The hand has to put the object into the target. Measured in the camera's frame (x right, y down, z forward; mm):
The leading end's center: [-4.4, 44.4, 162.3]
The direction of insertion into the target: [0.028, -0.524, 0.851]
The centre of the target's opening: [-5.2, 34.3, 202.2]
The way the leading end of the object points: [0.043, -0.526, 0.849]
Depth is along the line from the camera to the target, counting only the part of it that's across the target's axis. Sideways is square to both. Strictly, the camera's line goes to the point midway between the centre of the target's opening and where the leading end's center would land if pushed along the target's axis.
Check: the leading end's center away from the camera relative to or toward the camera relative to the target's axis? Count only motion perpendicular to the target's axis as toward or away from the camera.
Toward
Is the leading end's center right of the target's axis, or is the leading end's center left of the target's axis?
Right
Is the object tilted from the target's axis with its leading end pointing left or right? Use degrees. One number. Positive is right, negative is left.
+1
